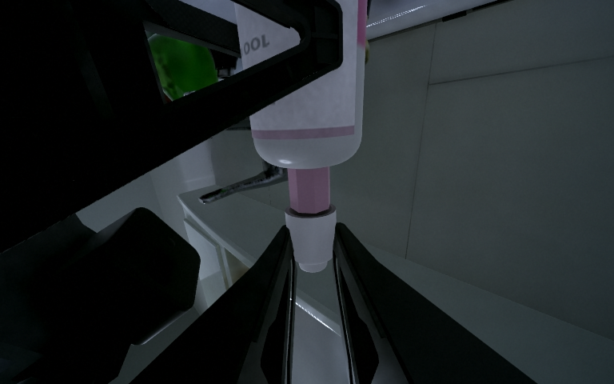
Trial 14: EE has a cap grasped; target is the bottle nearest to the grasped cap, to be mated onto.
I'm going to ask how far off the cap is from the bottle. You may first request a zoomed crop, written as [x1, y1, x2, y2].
[260, 170, 380, 290]
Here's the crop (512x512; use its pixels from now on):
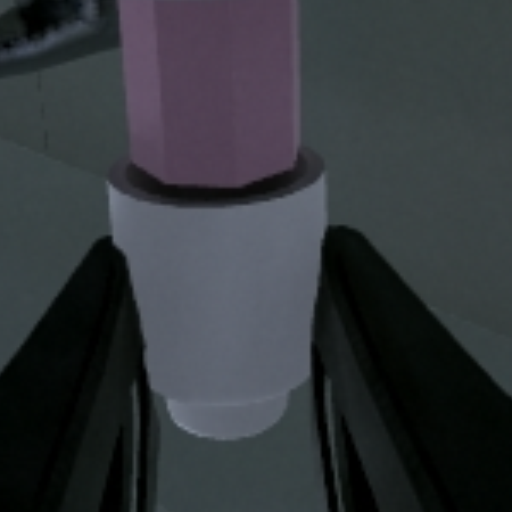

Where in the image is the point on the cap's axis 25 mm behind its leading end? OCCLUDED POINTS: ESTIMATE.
(225, 370)

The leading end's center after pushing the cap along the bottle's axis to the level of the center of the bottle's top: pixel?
(215, 151)

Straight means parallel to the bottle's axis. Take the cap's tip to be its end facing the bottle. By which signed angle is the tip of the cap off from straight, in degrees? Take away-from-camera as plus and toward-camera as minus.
+5°

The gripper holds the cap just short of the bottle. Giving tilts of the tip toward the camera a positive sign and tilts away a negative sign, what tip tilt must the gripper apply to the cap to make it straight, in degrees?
+5°

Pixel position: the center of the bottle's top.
(217, 151)

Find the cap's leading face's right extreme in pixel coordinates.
(324, 161)

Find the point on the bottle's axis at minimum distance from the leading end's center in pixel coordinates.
(218, 166)

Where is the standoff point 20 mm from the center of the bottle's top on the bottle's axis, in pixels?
(225, 310)

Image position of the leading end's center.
(215, 166)

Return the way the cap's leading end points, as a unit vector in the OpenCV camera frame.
[-0.05, -0.97, -0.25]

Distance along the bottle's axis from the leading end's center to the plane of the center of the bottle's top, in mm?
1.8 mm

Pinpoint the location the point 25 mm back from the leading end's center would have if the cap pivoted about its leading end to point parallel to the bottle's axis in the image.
(225, 359)

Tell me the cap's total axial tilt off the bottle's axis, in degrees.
5°
